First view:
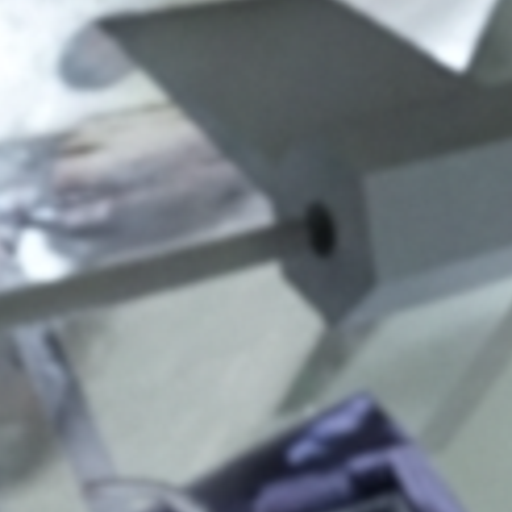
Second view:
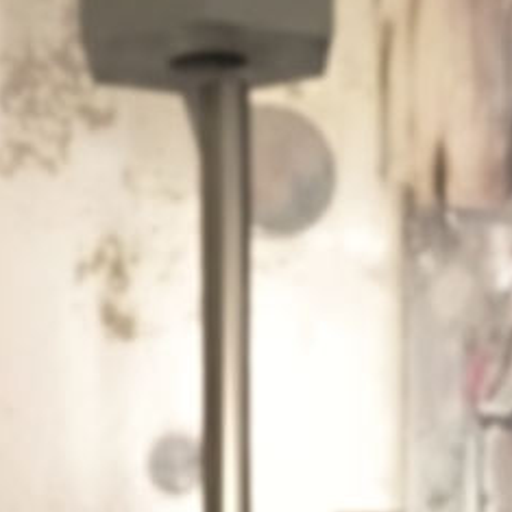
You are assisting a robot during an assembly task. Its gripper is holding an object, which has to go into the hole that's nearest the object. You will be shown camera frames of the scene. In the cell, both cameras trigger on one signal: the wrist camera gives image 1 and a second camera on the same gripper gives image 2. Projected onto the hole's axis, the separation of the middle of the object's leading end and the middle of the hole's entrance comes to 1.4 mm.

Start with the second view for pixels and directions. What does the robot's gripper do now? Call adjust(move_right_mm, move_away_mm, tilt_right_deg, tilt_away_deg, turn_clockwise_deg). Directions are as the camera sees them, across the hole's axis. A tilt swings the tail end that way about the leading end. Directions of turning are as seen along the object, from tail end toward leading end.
adjust(-1.5, -1.9, 0, 3, 0)
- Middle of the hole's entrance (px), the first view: [319, 230]
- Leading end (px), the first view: [300, 235]
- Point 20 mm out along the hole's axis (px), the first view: [176, 264]
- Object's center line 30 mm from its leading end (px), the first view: [85, 293]
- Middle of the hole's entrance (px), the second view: [207, 62]
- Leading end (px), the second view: [224, 83]
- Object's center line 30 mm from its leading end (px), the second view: [230, 413]
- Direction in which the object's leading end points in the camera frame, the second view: [-0.01, -0.99, 0.10]
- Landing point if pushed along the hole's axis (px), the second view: [224, 67]
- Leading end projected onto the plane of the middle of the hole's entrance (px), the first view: [309, 232]
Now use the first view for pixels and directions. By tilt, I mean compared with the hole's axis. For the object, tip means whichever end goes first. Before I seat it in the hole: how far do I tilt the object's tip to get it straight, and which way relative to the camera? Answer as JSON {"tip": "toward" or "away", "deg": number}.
{"tip": "toward", "deg": 2}
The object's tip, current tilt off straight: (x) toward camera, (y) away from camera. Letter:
y
